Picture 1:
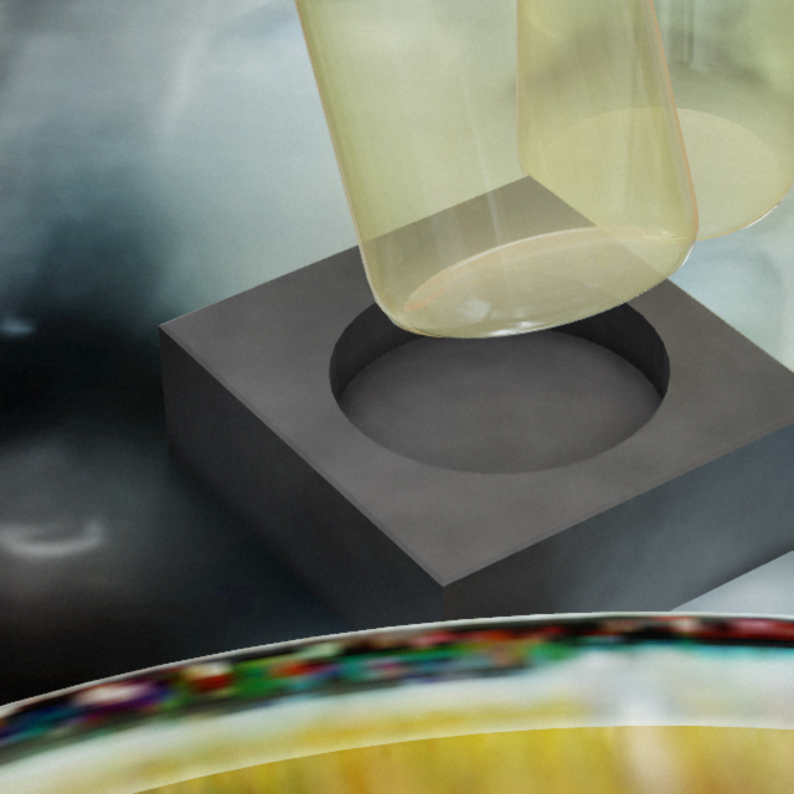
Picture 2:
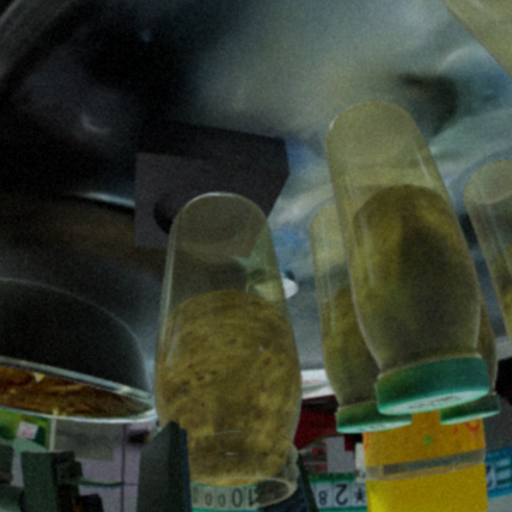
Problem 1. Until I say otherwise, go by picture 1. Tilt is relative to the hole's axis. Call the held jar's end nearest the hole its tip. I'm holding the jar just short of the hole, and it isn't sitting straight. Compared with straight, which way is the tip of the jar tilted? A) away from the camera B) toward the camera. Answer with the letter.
B

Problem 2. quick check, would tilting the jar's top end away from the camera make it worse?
yes

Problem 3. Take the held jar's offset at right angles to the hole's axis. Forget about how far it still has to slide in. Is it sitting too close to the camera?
No

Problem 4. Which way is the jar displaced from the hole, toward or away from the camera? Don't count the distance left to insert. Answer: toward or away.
away

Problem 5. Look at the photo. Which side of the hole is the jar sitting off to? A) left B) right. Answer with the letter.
B

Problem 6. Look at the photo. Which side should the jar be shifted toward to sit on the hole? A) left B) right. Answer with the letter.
A

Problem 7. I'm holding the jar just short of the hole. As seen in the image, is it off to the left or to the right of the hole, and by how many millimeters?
To the right, 8 mm

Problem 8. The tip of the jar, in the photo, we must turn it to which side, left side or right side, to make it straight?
left
